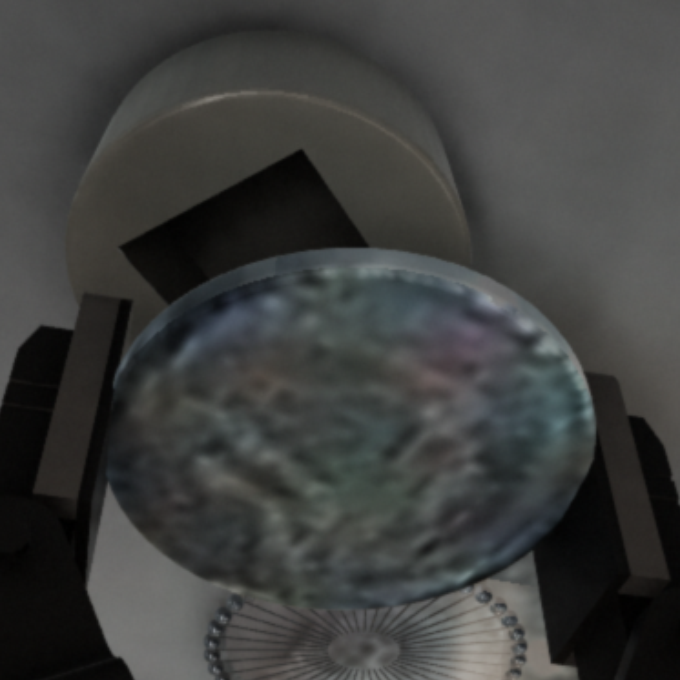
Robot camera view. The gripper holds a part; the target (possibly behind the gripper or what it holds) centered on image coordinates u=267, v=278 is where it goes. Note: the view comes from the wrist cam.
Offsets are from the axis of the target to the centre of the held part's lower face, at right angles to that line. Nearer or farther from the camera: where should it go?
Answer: nearer

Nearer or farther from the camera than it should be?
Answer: farther

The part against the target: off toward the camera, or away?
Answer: away

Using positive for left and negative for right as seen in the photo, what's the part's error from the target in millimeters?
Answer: -11.8 mm

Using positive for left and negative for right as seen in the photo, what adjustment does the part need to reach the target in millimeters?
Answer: +11.8 mm
